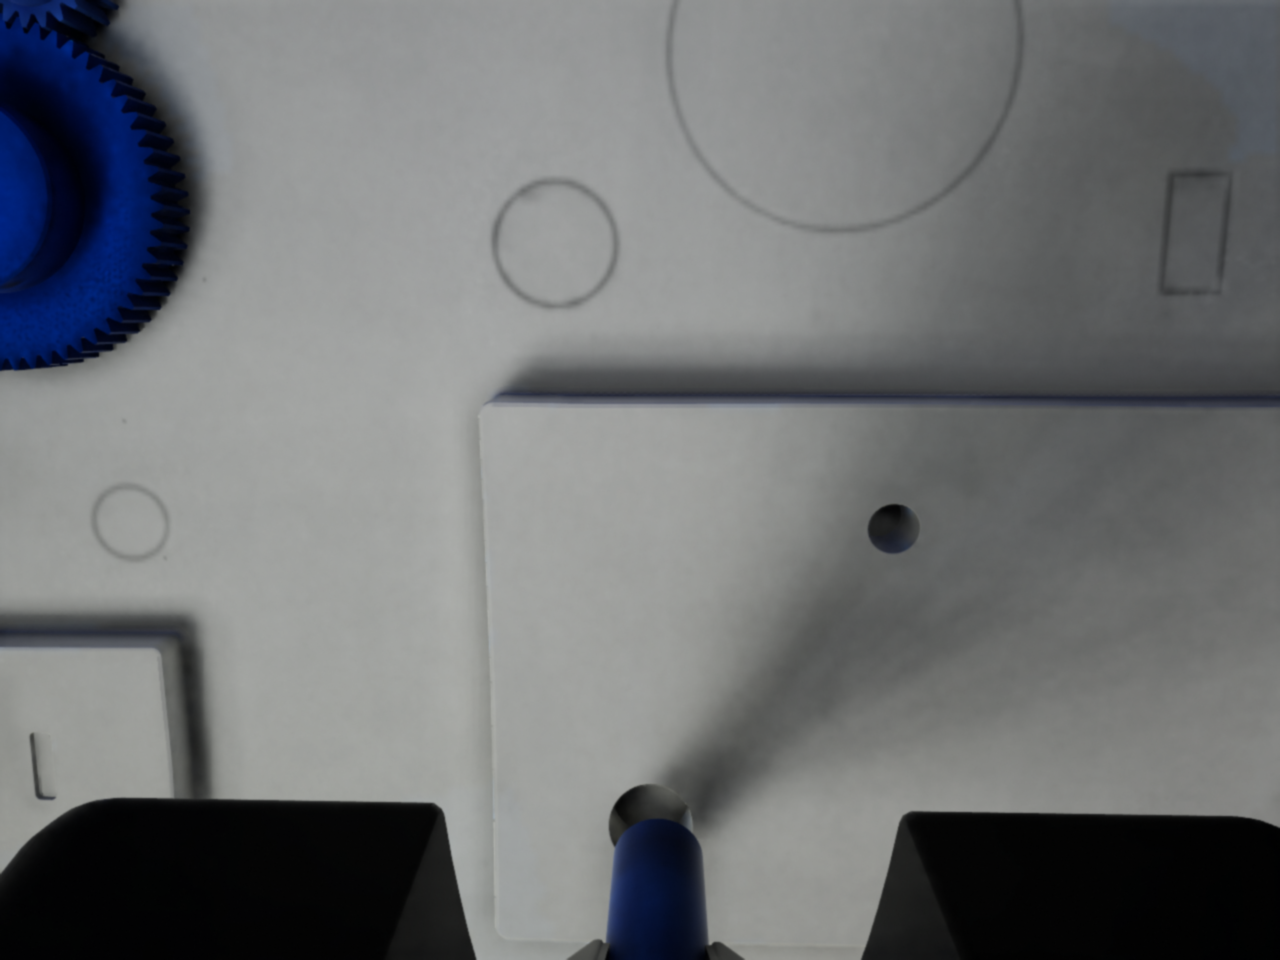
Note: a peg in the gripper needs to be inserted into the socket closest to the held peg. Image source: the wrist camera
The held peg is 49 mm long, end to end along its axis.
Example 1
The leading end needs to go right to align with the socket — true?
No

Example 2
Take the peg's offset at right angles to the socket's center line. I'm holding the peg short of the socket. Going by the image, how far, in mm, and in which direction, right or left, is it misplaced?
2 mm, right

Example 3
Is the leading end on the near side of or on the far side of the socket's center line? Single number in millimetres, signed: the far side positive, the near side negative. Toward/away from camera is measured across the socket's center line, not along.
0

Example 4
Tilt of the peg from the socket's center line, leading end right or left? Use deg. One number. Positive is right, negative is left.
0

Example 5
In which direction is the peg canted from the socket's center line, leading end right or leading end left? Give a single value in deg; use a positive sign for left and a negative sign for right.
0
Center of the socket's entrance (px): (649, 826)
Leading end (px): (658, 857)
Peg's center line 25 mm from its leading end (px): (657, 944)
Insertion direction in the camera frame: [0.03, -0.17, 0.99]
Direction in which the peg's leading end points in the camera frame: [0.02, -0.16, 0.99]
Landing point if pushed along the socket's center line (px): (658, 827)
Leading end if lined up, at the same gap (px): (648, 855)
